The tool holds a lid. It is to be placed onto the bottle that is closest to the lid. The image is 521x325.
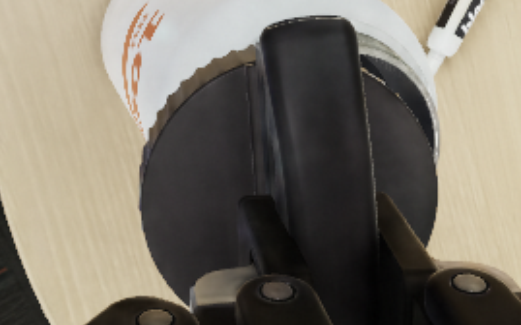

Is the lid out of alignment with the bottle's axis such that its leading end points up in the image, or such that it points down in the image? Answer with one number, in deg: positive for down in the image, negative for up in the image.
-0.1
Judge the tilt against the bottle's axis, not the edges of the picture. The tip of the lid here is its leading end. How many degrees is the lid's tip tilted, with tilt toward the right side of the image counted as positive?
7.6°
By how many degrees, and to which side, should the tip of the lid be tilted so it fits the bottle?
7.6° to the left
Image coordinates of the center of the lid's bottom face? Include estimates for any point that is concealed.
[275, 175]
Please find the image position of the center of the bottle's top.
[343, 151]
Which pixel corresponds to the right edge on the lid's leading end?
[409, 173]
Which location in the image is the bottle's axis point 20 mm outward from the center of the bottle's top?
[373, 172]
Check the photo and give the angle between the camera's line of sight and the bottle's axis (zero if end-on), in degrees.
26.5°
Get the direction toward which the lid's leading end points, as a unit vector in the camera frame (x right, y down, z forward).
[-0.04, -0.18, 0.98]
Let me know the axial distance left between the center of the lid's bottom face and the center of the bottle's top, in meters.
0.0159 m
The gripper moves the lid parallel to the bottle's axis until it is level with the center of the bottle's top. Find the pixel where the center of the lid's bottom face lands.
[257, 157]
